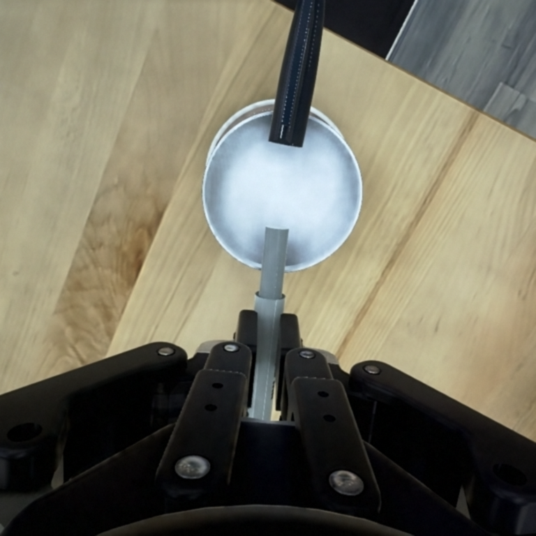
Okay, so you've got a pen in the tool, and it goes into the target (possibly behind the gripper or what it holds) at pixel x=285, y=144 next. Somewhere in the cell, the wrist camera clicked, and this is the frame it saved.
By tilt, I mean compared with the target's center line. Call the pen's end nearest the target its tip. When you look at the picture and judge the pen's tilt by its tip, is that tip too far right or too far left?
The tip is too far left.
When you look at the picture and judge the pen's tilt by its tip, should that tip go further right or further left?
The tip should go further right.
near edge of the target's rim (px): (285, 144)
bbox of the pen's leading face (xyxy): [265, 225, 289, 229]
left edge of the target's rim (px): (270, 142)
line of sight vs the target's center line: 90°
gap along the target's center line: 29.7 mm
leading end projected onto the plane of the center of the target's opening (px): (292, 146)
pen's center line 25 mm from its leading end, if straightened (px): (265, 289)
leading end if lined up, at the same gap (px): (269, 226)
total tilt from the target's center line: 5°
